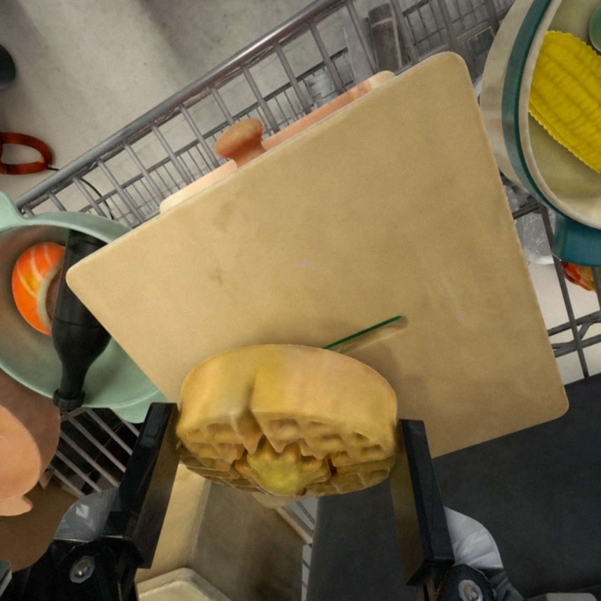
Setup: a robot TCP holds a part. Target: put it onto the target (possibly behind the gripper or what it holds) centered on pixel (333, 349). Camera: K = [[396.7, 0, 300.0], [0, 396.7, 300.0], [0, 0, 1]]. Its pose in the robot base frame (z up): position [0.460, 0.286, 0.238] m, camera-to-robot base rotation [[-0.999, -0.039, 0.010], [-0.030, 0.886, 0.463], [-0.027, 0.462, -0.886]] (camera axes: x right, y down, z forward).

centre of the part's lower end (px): (289, 400)
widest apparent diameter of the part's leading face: 209 px
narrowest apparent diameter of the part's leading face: 99 px
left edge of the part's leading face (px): (188, 396)
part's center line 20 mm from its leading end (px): (284, 457)
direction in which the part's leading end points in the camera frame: [0.05, -0.74, 0.66]
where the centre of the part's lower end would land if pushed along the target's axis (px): (291, 365)
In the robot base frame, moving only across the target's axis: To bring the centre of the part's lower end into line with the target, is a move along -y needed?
yes
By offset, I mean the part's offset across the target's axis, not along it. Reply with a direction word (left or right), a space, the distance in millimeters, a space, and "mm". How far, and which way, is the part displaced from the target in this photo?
left 16.6 mm
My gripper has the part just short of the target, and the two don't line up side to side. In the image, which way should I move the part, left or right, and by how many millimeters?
Right, 16.6 mm
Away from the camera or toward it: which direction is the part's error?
Away from the camera.
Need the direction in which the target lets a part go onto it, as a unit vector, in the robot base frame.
[0.00, 0.00, -1.00]
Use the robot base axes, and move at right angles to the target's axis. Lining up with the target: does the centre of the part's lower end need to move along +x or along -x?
-x
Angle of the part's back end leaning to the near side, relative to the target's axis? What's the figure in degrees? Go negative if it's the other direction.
-21
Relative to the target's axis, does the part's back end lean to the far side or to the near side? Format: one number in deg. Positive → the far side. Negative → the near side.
21
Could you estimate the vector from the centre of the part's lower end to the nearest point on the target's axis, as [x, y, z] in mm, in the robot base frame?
[-16.2, -8.1, 0.0]
